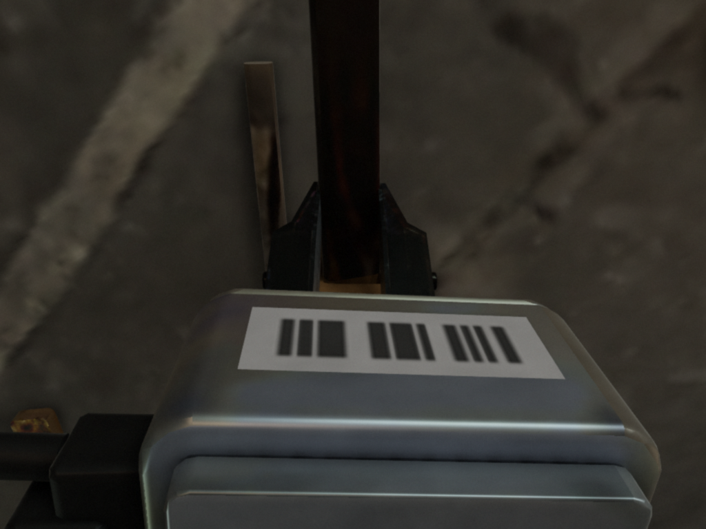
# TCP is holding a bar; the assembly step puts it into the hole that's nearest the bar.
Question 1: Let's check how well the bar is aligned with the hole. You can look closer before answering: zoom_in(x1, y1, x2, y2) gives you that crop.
zoom_in(190, 60, 520, 390)
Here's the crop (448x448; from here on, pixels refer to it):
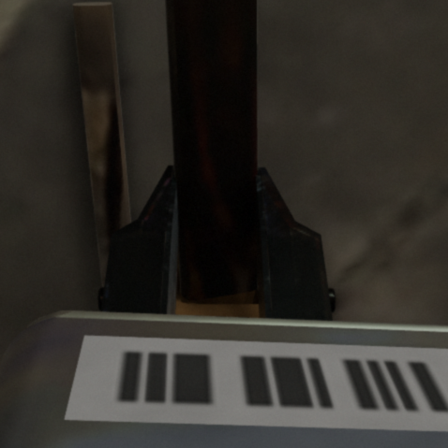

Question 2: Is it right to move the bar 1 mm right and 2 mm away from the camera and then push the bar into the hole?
No. Tilt the bar's tail end 10 degrees right and 3 degrees away from the camera, pivoting on its leading end. Then make that move, and push it straight in.

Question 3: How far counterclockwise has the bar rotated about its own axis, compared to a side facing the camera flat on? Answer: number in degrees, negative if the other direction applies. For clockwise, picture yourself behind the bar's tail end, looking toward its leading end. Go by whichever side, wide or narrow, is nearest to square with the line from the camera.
16

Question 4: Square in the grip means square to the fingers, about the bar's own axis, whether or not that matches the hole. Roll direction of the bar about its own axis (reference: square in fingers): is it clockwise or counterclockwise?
counterclockwise

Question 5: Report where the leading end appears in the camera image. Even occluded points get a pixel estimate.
(219,289)

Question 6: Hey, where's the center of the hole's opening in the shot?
(224,294)

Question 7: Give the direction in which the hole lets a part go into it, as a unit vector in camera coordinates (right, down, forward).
[-0.15, 0.89, 0.43]

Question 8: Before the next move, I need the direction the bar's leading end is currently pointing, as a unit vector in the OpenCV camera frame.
[0.02, 0.88, 0.47]

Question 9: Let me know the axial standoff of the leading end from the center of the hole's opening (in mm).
3

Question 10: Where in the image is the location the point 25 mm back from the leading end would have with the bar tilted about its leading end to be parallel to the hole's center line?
(235,197)

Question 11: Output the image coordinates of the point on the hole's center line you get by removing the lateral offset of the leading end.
(225,285)
